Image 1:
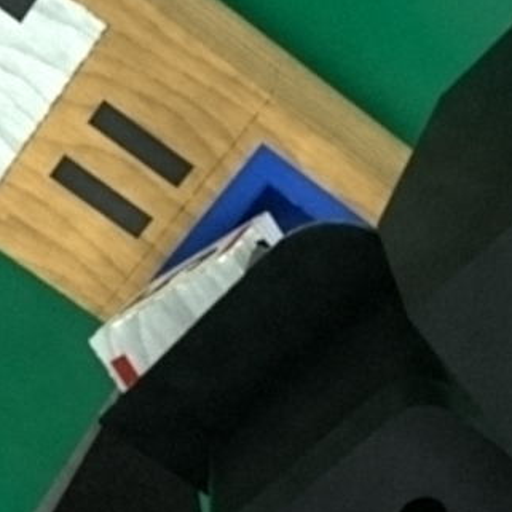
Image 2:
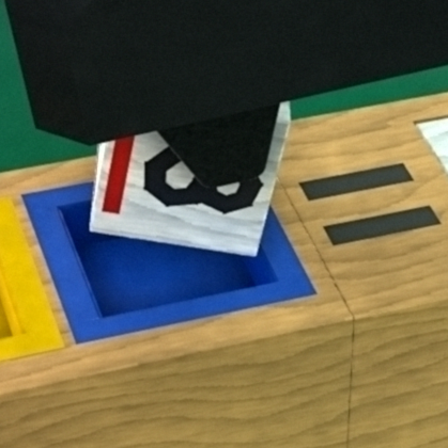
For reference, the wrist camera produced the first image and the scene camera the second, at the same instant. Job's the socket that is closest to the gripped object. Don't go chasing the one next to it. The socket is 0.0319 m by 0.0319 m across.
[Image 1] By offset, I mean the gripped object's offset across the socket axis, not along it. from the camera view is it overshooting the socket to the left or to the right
to the left
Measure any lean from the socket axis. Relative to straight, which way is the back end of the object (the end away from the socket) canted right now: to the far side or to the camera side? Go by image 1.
Camera side
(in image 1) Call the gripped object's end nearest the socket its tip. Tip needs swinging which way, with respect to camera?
Toward the camera.
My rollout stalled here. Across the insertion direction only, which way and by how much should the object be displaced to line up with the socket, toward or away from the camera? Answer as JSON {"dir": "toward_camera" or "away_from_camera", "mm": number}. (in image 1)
{"dir": "toward_camera", "mm": 3.4}
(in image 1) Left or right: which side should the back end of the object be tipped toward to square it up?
Right
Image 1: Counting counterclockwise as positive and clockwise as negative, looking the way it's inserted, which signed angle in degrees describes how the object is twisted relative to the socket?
-17.6°
